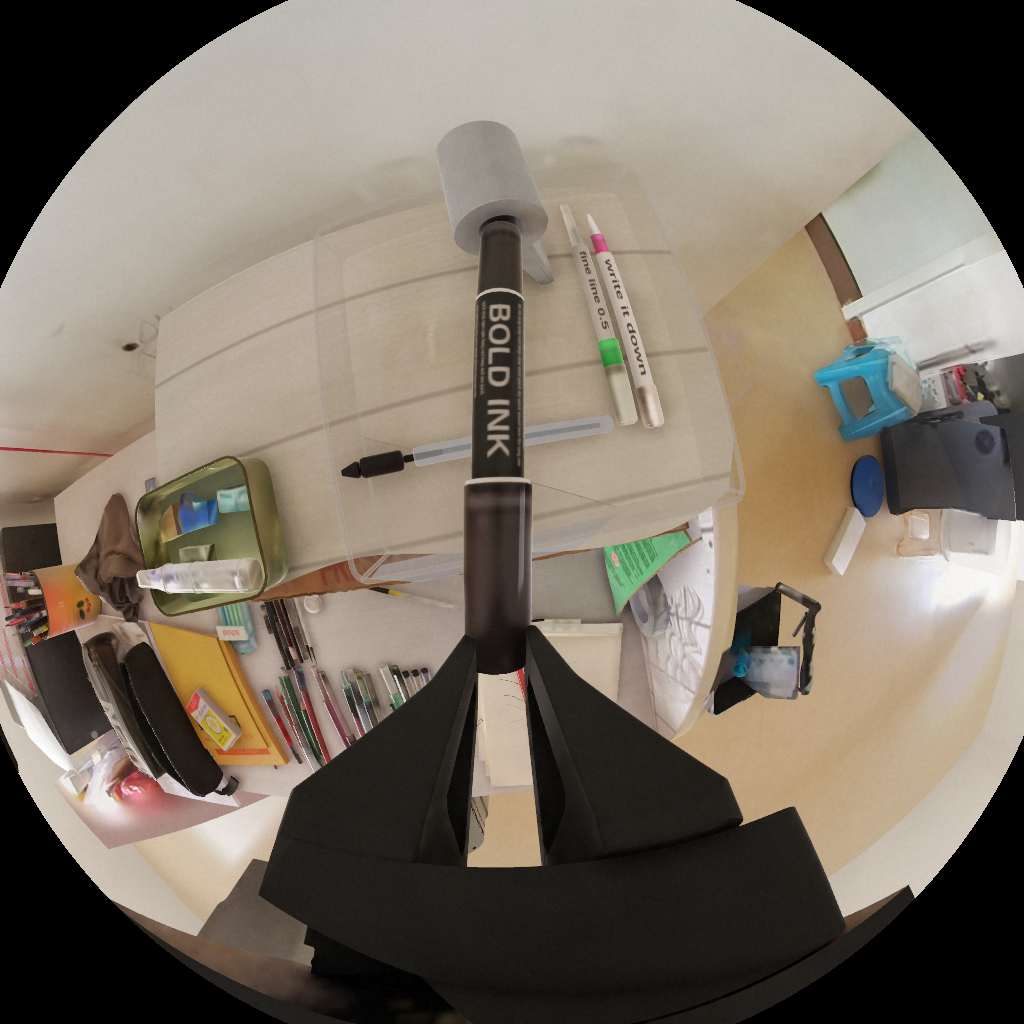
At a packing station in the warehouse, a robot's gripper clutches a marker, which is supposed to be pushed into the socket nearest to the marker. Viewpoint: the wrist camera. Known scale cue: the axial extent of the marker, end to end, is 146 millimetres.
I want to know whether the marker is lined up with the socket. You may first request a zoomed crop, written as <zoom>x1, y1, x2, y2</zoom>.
<zoom>380, 120, 610, 350</zoom>
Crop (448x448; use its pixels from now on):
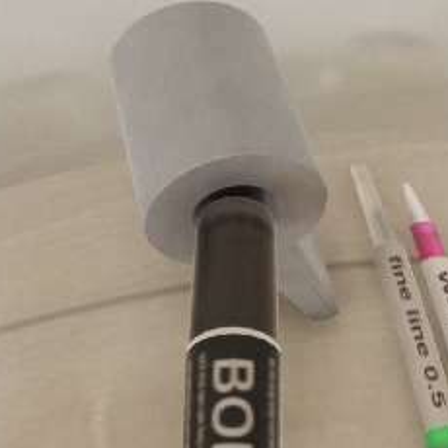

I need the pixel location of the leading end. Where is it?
(237, 214)

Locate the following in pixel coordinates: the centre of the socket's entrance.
(237, 214)

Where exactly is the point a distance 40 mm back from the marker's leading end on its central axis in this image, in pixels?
(235, 391)

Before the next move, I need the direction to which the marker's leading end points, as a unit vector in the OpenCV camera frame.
[0.00, -1.00, 0.02]

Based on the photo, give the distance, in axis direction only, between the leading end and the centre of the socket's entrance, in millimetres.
4.6 mm

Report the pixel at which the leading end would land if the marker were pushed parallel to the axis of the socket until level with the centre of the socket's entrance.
(232, 197)

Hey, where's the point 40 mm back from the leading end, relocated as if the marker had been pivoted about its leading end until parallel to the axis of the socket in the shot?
(286, 393)

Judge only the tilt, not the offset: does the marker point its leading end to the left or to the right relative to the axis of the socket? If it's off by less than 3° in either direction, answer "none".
right

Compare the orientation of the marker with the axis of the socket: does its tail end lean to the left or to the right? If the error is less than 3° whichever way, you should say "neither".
left

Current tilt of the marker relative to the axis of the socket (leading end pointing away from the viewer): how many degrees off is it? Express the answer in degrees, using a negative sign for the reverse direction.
5

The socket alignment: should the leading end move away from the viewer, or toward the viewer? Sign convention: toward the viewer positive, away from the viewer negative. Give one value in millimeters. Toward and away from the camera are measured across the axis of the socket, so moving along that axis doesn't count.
-5.7
